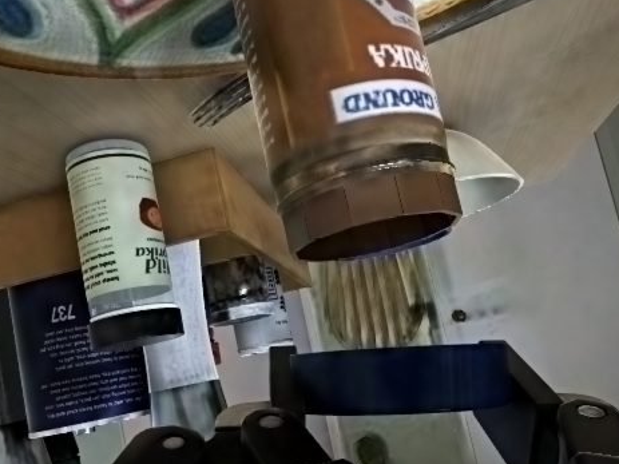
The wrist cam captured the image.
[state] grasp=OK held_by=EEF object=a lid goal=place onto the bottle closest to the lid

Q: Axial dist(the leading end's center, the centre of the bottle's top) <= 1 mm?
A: no
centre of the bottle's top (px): [374, 240]
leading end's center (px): [395, 350]
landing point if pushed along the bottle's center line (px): [369, 236]
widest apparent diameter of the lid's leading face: 218 px
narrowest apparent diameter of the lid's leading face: 5 px
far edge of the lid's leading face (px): [395, 352]
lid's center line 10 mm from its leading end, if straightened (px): [404, 391]

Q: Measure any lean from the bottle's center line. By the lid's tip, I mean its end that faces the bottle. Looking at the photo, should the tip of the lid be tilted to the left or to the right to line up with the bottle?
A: To the left.

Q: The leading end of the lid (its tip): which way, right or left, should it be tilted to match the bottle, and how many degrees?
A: Left, 9°

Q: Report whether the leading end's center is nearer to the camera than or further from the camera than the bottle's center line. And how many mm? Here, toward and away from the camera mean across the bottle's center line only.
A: 7.5 mm nearer

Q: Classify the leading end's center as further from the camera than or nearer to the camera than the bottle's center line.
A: nearer

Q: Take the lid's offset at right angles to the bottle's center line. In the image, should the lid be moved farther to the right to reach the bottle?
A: Yes

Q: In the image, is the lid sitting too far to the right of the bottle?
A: No
